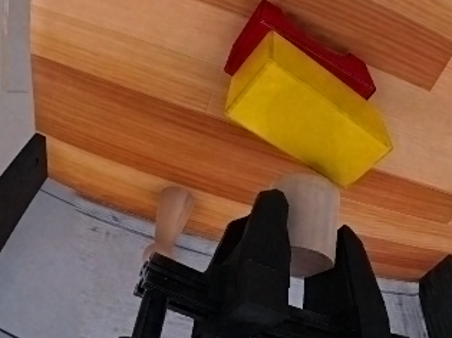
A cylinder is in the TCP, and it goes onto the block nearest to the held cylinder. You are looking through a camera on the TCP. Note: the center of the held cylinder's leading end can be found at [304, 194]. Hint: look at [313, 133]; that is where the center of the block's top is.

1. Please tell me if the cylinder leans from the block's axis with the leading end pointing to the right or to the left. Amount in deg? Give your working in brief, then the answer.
Leading end at [304, 194]
20 mm back along its center line: [297, 238]
If it were straight, that would be at [305, 233]
The difference has a component of 8.5 px to the left
At about 2.75 px/mm, that's 8.5 / 2.75 = 3.1 mm
Its tail end leans asin(3.1 / 20) = 9° that way, so its leading end points to the right
Answer: right, 9°
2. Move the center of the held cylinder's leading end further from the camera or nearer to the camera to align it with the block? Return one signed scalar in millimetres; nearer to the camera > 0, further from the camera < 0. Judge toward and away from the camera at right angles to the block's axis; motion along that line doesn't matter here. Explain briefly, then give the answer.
Leading end at [304, 194], block at [313, 133]
Gap along the axis ≈ 4.3 mm
Pushed straight on, it lands at [303, 187]
Its miss has a component of 52.7 px further from the camera
Scale that way ≈ 1.96 px/mm
Offset = 52.7 / 1.96 = 26.9 mm
Answer: +26.9
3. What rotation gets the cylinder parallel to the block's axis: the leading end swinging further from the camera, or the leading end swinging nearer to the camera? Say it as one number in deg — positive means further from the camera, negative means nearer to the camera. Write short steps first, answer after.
If it were straight, the cylinder would be seen about 46° from end-on
It's seen about 56° from end-on
Its tail end leans 56 - 46 = 10° further from the camera, so its leading end points nearer to the camera
Answer: +10
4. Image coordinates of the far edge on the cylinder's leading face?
[306, 213]
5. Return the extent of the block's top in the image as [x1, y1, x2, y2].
[222, 58, 395, 191]
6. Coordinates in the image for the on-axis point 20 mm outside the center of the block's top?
[316, 170]
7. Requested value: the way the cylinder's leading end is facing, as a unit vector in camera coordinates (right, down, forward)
[0.17, -0.68, 0.72]
